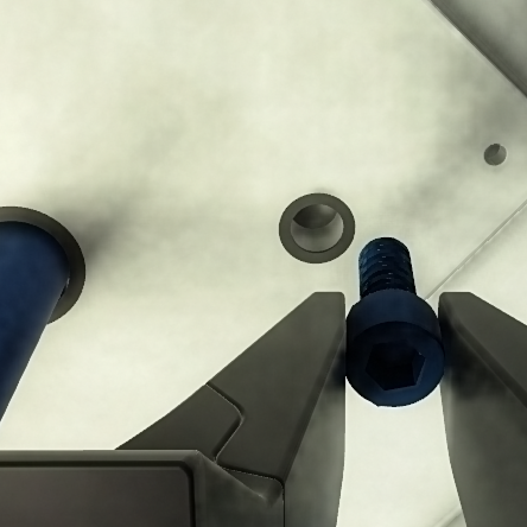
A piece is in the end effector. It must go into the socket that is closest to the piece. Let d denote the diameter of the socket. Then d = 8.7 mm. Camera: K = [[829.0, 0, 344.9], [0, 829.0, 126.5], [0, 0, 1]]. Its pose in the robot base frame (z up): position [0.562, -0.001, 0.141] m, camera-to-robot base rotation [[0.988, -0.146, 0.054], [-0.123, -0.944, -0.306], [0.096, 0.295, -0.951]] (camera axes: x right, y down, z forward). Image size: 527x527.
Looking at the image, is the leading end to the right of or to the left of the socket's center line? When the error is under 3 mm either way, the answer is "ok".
Right
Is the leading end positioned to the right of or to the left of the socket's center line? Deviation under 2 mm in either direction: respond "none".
Right
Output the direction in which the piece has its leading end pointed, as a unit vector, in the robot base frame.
[0.10, 0.01, -1.00]
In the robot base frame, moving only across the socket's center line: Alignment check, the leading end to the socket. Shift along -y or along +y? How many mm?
+y, 2.1 mm
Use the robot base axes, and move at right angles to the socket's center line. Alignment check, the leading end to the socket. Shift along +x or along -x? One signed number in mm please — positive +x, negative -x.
-9.7
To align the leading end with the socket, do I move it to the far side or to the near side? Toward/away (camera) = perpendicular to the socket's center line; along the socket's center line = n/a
Near side
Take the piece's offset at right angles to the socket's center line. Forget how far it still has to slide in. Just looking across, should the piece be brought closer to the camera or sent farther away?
closer
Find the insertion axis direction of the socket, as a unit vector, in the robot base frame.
[0.00, 0.00, -1.00]
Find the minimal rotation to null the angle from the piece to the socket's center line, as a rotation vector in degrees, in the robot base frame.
[0, 6, 0]
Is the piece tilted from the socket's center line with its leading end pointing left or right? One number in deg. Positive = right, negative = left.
+6
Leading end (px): (384, 258)
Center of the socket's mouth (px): (317, 228)
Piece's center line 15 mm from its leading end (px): (389, 309)
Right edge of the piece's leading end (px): (410, 253)
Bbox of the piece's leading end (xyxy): [358, 235, 410, 281]
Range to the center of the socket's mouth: 13.9 cm
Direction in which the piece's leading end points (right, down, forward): [0.00, -0.31, 0.95]
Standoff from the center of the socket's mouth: 10.2 mm
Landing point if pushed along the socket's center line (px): (375, 231)
